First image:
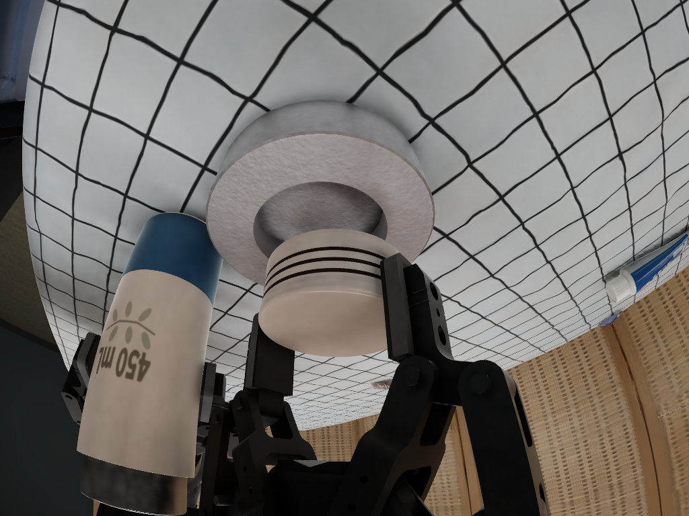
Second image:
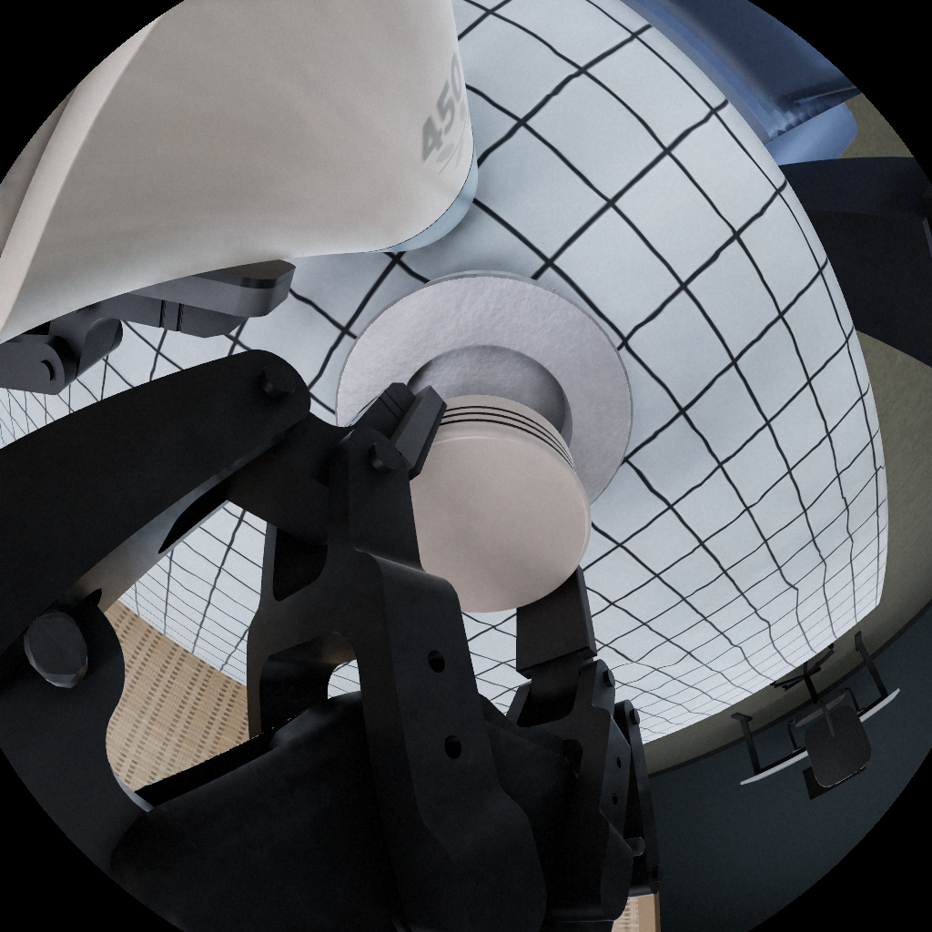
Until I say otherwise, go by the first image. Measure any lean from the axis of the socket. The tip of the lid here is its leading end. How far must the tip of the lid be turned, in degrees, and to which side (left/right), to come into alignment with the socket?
3.6 degrees, left
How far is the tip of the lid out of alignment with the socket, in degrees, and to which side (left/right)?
3.6 degrees, right
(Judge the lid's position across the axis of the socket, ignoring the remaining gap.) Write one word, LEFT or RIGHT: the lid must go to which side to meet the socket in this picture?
LEFT
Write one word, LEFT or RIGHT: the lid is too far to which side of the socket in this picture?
RIGHT
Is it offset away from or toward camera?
Away
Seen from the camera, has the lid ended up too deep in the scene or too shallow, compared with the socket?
Too deep
